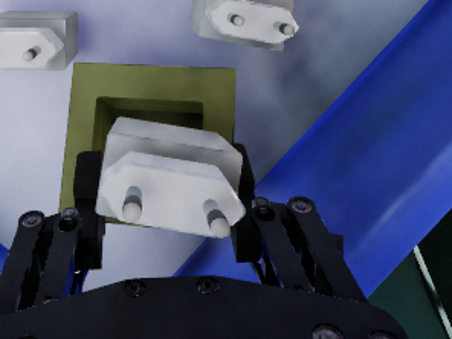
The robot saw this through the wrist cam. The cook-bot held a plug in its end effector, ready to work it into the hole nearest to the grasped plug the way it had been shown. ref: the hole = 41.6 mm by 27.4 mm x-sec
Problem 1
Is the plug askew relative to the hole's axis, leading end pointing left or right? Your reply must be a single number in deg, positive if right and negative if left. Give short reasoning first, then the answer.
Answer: Leading end at (163,156)
50 mm back along its center line: (169,185)
If it were straight, that would be at (142,144)
The difference has a component of 25.5 px right
At about 3.72 px/mm, that's 25.5 / 3.72 = 6.9 mm
Its rear end leans asin(6.9 / 50) = 8° that way, so its leading end points left
Answer: -8

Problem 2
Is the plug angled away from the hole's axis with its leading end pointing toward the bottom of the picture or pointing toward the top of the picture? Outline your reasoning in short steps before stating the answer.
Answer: Leading end at (163,156)
50 mm back along its center line: (169,185)
If it were straight, that would be at (142,144)
The difference has a component of 41.0 px toward the bottom of the picture
At about 3.81 px/mm, that's 41.0 / 3.81 = 10.8 mm
Its rear end leans asin(10.8 / 50) = 12° that way, so its leading end points toward the top of the picture
Answer: up

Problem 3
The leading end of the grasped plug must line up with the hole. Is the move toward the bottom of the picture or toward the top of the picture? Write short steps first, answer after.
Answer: Leading end at (163,156), hole at (146,134)
Gap along the axis ≈ 9.3 mm
Pushed straight in, it lands at (166,157)
Its miss has a component of 23.0 px toward the bottom of the picture
Scale that way ≈ 2.7 px/mm
Offset = 23.0 / 2.7 = 8.5 mm
Answer: up

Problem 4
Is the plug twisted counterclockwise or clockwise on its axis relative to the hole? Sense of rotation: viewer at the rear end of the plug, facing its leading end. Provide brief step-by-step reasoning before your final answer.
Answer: Across its leading end, its midline runs from (112,147) to (214,164)
Matched to the hole, that would run from (111,152) to (215,159)
So it's rolled about 6° clockwise
Answer: clockwise

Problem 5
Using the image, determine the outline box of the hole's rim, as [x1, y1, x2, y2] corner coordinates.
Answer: [89, 96, 203, 176]

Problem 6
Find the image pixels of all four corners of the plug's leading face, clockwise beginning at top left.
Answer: (117,115), (219,133), (209,196), (107,178)

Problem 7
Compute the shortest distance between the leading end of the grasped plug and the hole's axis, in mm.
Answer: 11.2 mm
